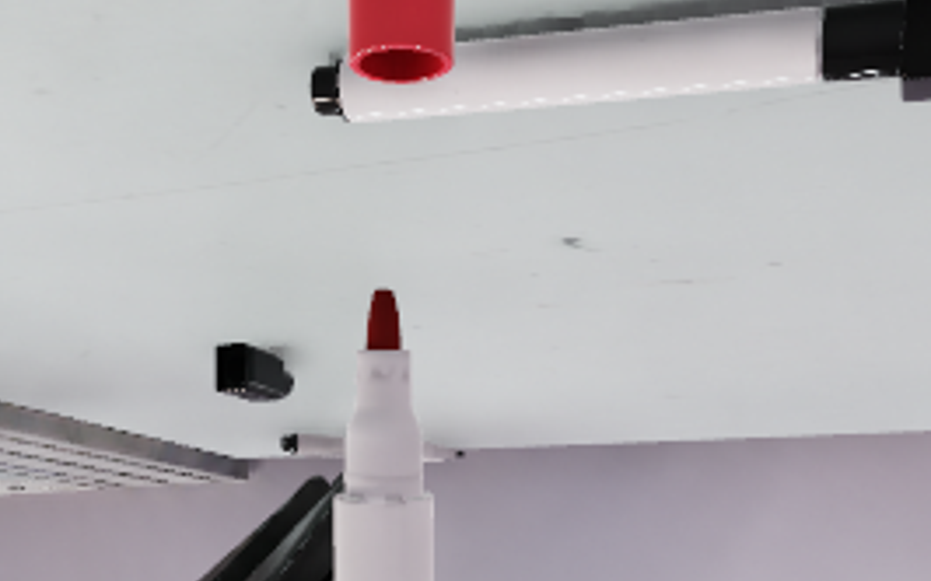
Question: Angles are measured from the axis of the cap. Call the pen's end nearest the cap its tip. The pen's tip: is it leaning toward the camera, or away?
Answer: toward
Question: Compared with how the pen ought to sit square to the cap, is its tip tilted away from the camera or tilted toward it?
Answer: Toward it
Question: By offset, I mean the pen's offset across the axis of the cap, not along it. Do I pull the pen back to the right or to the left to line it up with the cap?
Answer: right
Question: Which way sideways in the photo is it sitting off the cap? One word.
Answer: left
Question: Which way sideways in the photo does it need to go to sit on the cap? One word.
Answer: right
